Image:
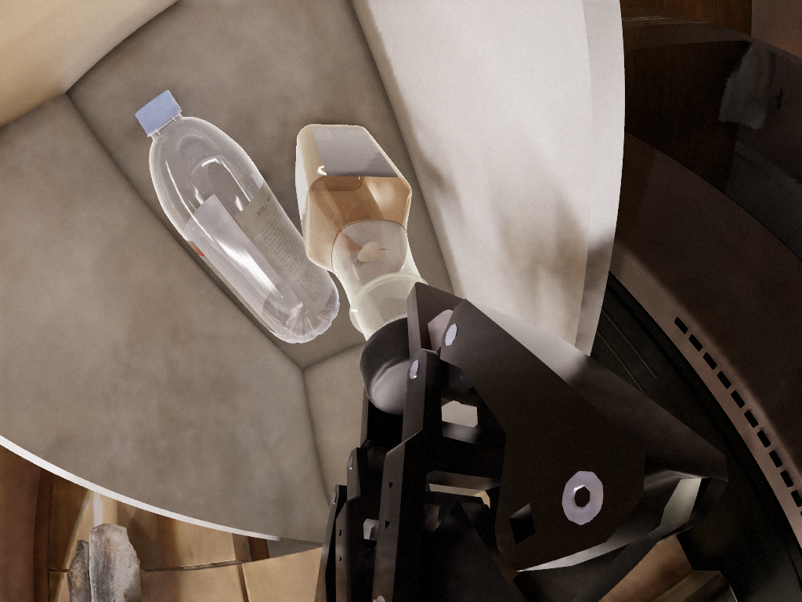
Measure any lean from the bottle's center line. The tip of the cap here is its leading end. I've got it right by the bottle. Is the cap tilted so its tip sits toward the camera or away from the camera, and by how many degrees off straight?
Tip away from the camera, 6.5°
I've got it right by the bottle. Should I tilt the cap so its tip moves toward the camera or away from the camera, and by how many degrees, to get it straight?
Tip toward the camera, 6.5°
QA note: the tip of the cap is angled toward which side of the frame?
Right
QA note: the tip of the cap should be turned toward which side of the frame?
Left
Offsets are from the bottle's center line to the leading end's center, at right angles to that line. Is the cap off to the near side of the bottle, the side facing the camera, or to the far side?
near
